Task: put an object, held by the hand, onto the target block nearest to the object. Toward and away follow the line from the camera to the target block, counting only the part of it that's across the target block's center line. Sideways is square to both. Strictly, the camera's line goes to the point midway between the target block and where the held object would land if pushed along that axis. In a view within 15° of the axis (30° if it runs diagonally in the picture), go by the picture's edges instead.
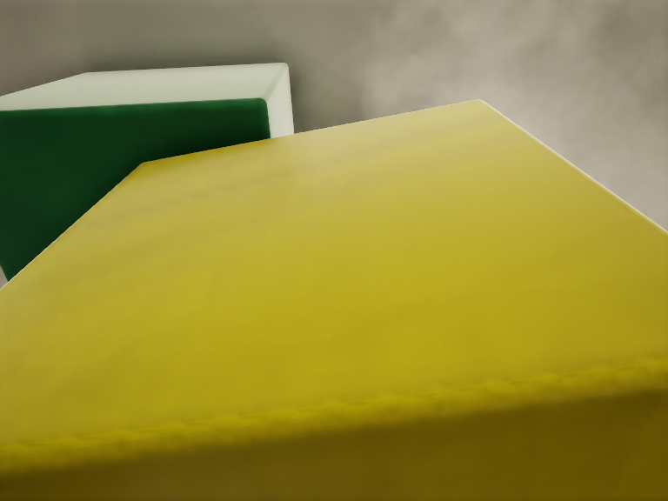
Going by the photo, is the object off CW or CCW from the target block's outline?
It's off 8° CCW.
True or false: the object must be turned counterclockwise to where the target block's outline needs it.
False
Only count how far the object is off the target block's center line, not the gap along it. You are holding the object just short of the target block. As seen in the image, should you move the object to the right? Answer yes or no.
No
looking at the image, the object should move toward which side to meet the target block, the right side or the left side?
the left side
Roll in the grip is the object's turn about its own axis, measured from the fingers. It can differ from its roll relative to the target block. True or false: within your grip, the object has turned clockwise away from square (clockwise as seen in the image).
False
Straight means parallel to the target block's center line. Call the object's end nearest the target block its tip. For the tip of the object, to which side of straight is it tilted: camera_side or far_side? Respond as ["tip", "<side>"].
["tip", "camera_side"]
